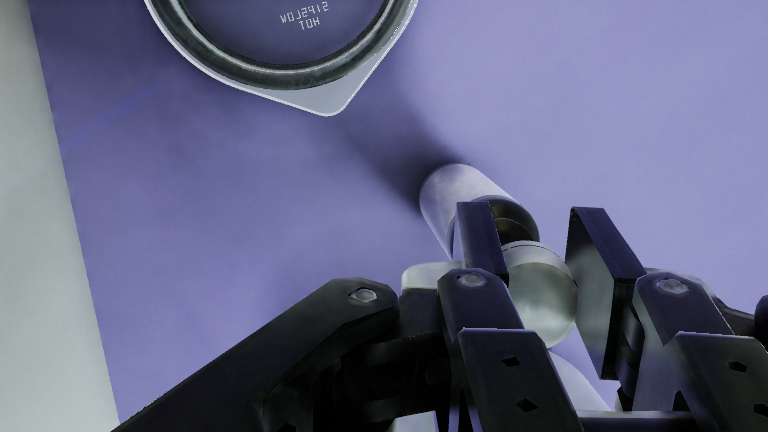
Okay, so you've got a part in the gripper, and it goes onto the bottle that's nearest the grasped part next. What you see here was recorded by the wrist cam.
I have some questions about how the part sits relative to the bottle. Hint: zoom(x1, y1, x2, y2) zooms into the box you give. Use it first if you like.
zoom(470, 190, 630, 350)
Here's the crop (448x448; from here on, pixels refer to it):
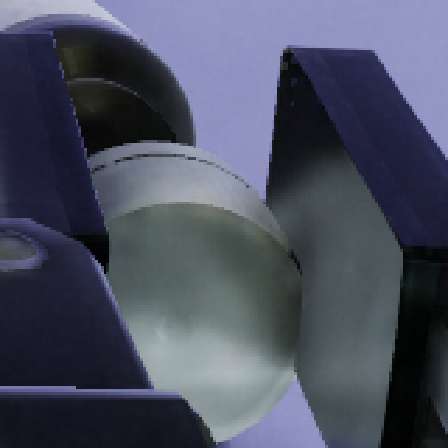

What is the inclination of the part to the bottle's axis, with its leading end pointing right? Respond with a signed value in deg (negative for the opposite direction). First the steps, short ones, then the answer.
Leading end at (146, 264)
10 mm back along its center line: (167, 312)
If it were straight, that would be at (181, 305)
The difference has a component of 13.1 px left
At about 12.6 px/mm, that's 13.1 / 12.6 = 1.0 mm
Its rear end leans asin(1.0 / 10) = 6° that way, so its leading end points right
So: 6

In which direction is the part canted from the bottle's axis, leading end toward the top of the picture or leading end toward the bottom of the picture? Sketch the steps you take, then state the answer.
Leading end at (146, 264)
10 mm back along its center line: (167, 312)
If it were straight, that would be at (181, 305)
The difference has a component of 7.3 px toward the bottom of the picture
At about 12.2 px/mm, that's 7.3 / 12.2 = 0.6 mm
Its rear end leans asin(0.6 / 10) = 3° that way, so its leading end points toward the top of the picture
So: Up

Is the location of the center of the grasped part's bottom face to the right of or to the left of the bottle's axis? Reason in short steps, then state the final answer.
Leading end at (146, 264), bottle at (95, 178)
Gap along the axis ≈ 14.7 mm
Pushed straight on, it lands at (102, 211)
Its miss has a component of 8.6 px right
Scale that way ≈ 11.06 px/mm
Offset = 8.6 / 11.06 = 0.8 mm
So: Right

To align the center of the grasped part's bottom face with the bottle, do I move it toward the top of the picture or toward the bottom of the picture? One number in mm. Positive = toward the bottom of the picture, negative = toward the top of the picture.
-3.1
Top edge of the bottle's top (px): (98, 90)
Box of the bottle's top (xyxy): [5, 90, 184, 265]
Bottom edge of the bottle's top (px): (92, 265)
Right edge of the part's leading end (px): (278, 265)
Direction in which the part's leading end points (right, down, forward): [0.01, -0.29, 0.96]
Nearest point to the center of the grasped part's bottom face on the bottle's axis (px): (139, 228)
